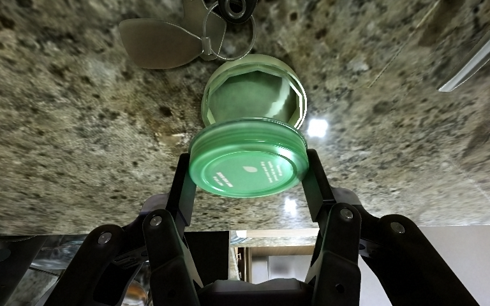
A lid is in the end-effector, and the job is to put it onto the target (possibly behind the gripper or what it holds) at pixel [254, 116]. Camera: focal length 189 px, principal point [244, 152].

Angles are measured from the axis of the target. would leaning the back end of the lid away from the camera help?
no
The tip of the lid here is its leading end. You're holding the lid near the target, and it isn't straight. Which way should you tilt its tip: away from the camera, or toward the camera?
away
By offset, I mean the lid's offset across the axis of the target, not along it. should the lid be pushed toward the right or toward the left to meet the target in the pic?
toward the right
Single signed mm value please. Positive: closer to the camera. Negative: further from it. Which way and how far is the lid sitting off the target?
-15
